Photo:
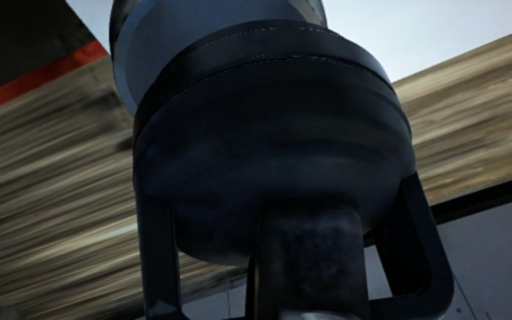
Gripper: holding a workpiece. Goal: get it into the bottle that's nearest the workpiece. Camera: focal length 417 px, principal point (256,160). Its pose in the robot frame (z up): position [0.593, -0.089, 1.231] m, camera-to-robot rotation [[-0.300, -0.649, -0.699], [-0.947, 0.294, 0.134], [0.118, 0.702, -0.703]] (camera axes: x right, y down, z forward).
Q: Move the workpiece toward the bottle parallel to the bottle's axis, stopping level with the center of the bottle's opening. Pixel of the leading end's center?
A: (251,66)

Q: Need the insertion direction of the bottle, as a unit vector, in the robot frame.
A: [0.00, 0.00, -1.00]

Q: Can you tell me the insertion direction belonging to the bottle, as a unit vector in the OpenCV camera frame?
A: [-0.12, -0.70, 0.70]

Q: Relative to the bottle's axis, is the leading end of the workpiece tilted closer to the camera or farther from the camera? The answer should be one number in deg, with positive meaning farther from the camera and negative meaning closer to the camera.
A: -10

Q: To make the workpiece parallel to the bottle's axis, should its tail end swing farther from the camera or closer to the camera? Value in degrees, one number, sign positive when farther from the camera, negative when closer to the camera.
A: -10

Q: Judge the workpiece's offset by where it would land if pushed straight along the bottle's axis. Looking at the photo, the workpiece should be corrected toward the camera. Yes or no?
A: No

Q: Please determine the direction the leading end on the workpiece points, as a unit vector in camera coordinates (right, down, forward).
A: [-0.15, -0.81, 0.57]

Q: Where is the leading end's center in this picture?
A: (260,113)

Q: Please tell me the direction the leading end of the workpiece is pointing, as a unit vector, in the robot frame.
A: [0.18, -0.02, -0.98]

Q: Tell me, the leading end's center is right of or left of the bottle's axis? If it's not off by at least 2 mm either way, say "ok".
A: right

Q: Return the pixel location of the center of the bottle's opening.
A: (224,77)

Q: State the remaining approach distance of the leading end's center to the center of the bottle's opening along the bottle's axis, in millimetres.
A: 27 mm

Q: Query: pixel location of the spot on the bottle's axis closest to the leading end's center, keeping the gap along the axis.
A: (230,125)

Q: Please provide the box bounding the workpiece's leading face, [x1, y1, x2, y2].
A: [146, 20, 370, 174]

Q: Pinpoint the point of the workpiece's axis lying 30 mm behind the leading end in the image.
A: (278,195)
